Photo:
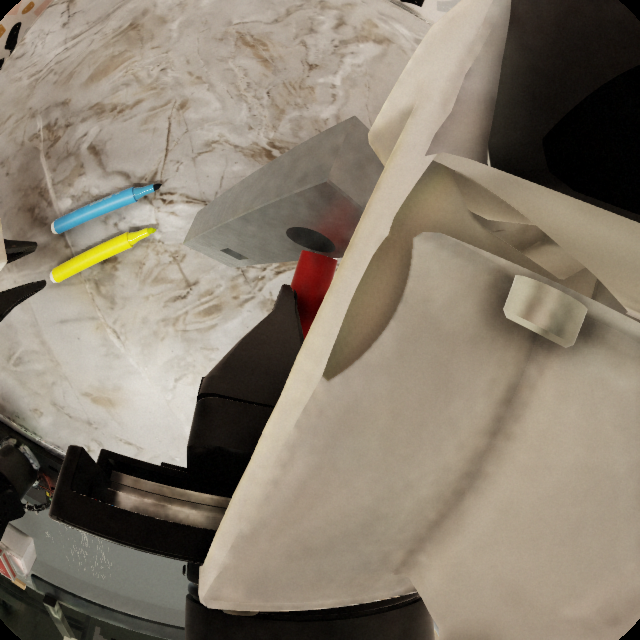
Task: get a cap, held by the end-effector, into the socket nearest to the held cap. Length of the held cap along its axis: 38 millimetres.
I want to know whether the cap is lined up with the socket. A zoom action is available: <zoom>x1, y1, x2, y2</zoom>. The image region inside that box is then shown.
<zoom>230, 190, 380, 340</zoom>
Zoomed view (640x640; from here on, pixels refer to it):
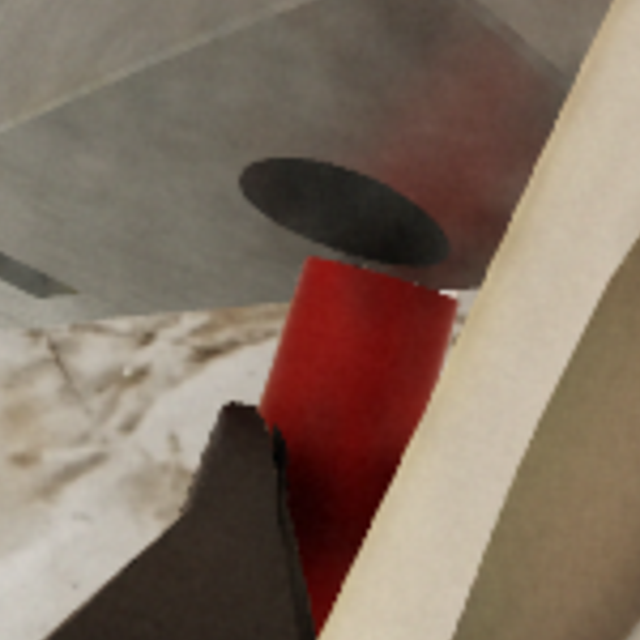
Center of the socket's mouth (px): [343, 214]
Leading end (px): [383, 278]
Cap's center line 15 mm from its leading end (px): [339, 427]
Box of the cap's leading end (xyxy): [305, 255, 460, 301]
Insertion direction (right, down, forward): [0.33, -0.94, 0.13]
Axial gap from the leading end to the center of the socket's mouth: 3.3 mm
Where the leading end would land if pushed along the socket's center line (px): [394, 249]

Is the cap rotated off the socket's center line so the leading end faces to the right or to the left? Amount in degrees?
4° left

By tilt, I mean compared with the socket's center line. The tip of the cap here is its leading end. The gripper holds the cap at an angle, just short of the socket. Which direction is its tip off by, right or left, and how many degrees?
Left, 4 degrees

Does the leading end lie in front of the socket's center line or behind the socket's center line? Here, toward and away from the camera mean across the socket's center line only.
Behind

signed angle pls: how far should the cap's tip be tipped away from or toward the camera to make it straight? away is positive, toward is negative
+15°
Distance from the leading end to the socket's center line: 7.0 mm
